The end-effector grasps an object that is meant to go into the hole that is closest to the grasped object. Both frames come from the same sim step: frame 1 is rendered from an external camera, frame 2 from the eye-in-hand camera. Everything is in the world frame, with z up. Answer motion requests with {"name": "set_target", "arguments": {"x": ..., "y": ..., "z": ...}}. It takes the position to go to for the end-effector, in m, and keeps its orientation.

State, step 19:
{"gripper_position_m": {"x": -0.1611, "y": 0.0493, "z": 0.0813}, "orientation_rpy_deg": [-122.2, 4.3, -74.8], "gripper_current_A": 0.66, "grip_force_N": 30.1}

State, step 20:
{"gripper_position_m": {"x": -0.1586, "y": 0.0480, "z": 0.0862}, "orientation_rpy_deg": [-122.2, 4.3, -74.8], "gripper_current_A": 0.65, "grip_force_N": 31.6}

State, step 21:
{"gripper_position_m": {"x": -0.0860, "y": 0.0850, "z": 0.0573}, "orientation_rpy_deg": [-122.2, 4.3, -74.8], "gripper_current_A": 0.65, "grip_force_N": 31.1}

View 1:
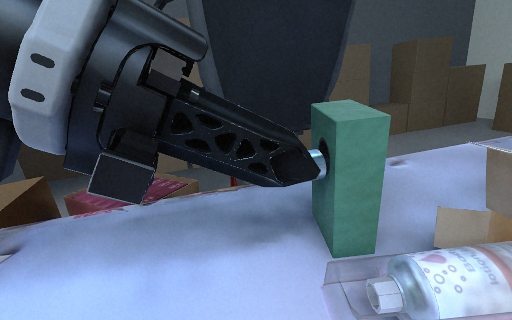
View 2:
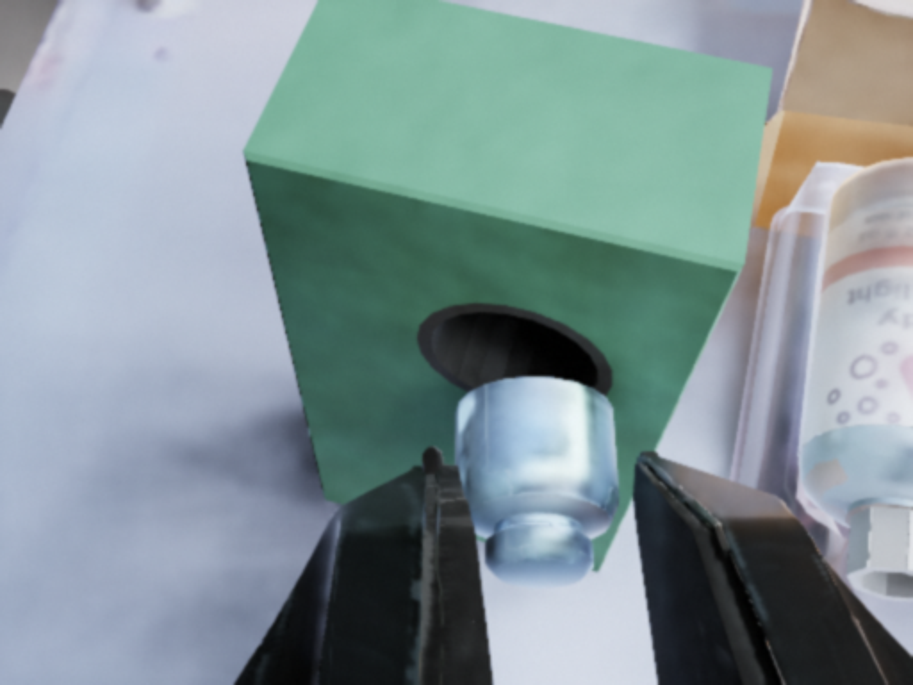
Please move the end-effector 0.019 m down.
{"name": "set_target", "arguments": {"x": -0.0860, "y": 0.0850, "z": 0.0383}}

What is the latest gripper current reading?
0.65 A
